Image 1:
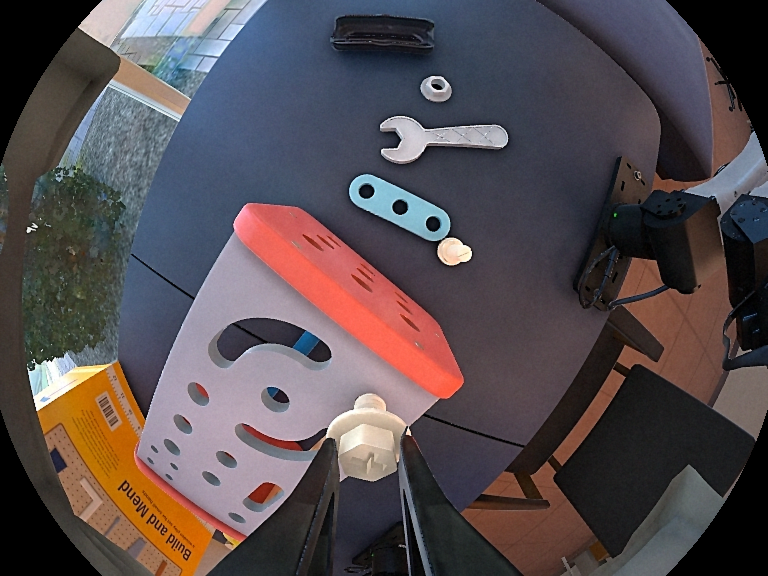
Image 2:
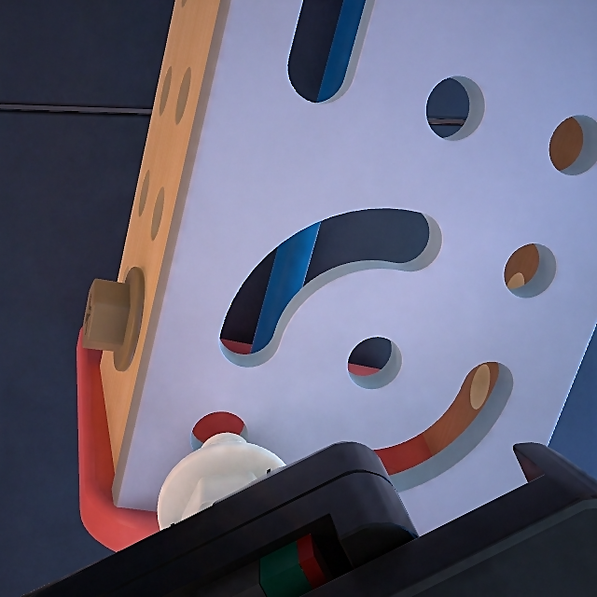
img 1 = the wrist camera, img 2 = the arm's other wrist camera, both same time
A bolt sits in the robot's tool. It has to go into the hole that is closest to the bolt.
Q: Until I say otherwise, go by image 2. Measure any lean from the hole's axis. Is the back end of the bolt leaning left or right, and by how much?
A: Left, 2°

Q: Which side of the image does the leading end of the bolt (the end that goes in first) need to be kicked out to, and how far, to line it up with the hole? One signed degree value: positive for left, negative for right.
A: 2°

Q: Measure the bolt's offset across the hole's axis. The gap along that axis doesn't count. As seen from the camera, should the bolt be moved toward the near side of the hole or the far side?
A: near

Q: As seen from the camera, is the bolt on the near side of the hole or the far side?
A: far

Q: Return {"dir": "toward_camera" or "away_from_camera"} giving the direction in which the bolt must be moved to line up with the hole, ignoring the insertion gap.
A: {"dir": "toward_camera"}

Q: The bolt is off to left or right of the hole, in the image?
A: Right

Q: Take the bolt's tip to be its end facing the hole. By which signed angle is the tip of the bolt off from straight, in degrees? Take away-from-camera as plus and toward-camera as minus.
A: +3°
